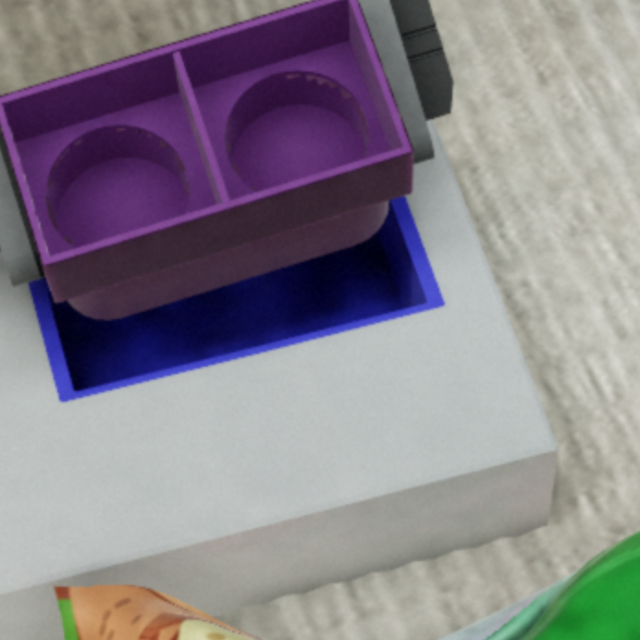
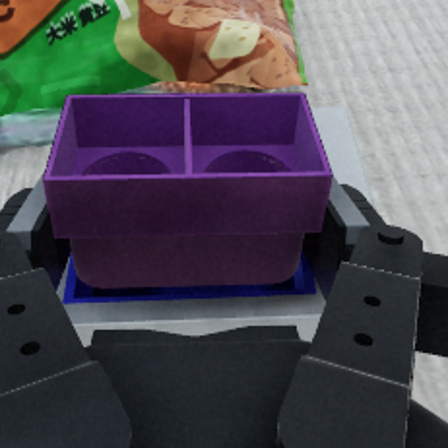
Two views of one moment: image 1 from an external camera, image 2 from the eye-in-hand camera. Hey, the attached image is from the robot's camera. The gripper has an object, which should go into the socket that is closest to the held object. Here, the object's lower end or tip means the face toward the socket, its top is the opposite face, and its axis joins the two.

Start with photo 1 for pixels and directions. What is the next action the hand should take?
Swing the object's top 11 deg away from the camera, pivoting on its lower end. Shift the object 1.5 mm right and 6.4 mm toward the camera. Then guide it straight in.
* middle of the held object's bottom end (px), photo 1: (215, 210)
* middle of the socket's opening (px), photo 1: (228, 271)
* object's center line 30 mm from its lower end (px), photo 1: (204, 146)
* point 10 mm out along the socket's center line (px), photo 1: (226, 241)
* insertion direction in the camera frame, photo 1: [0.03, 0.54, 0.84]
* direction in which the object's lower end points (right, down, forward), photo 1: [0.05, 0.36, 0.93]
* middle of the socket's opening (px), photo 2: (188, 238)
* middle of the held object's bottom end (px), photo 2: (187, 241)
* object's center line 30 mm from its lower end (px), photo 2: (187, 159)
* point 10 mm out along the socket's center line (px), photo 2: (186, 220)
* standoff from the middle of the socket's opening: 10.4 mm
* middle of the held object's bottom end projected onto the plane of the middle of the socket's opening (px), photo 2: (189, 259)
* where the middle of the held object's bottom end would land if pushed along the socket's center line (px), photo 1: (217, 241)

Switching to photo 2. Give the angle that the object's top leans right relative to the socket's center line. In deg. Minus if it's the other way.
5

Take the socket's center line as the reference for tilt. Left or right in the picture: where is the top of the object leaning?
Right
